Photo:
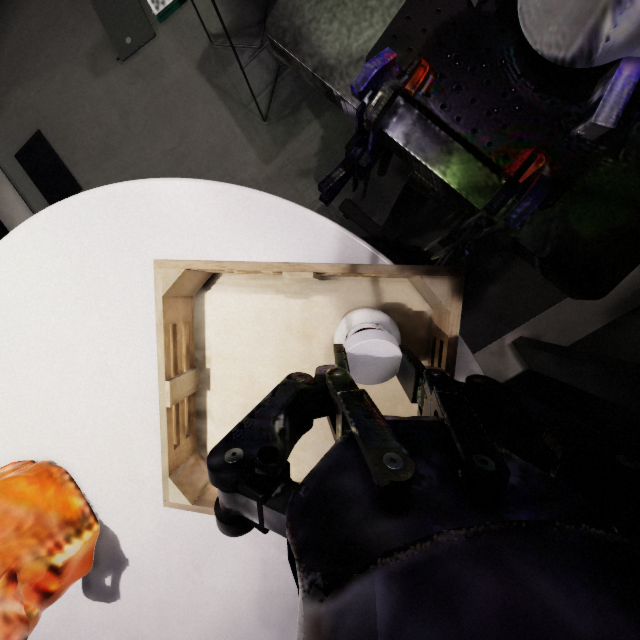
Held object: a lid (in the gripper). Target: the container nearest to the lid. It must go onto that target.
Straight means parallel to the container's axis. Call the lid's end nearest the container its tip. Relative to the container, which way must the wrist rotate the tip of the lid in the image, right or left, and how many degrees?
Right, 6 degrees

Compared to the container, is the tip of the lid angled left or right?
Left.

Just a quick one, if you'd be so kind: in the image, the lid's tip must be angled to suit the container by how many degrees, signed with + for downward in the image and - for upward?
+25°

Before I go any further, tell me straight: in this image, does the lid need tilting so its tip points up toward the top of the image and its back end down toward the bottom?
No
